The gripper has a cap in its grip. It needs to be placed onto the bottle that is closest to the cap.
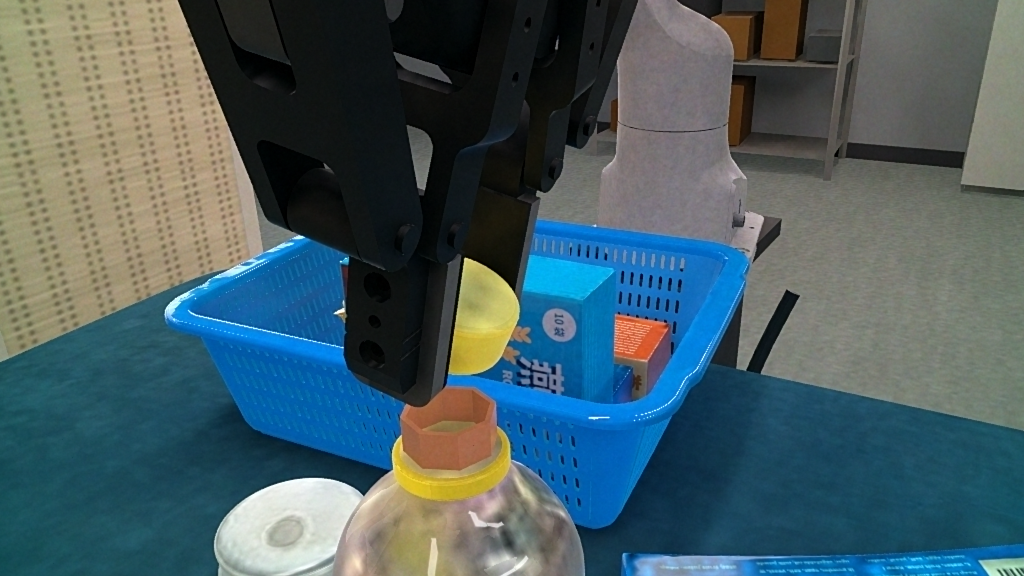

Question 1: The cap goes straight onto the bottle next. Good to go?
Not yet. Tilt the cap's back end 20° to the left and 14° away from the viewer, pivoting on its leading end. Then slide it straight on.
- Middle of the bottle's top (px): [448, 409]
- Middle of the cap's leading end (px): [443, 333]
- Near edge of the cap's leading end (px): [440, 375]
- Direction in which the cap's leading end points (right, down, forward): [-0.34, 0.77, 0.54]
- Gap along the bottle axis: 21.3 mm
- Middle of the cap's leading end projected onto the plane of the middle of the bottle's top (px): [448, 410]
